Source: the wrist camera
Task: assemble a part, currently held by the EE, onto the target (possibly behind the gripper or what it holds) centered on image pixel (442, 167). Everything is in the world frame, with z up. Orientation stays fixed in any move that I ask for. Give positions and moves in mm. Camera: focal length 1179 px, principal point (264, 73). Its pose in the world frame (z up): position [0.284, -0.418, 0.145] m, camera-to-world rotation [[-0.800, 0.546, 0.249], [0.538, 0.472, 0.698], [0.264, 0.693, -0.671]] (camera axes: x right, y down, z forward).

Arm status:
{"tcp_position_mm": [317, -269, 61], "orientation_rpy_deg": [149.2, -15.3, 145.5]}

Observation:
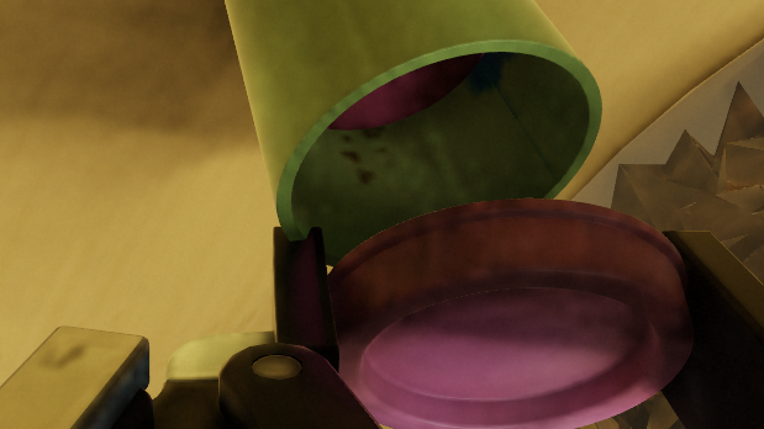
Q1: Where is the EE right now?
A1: [317, -269, 61]

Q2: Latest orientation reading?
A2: [149.2, -15.3, 145.5]

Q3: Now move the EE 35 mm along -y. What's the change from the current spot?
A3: [0, -35, 0]
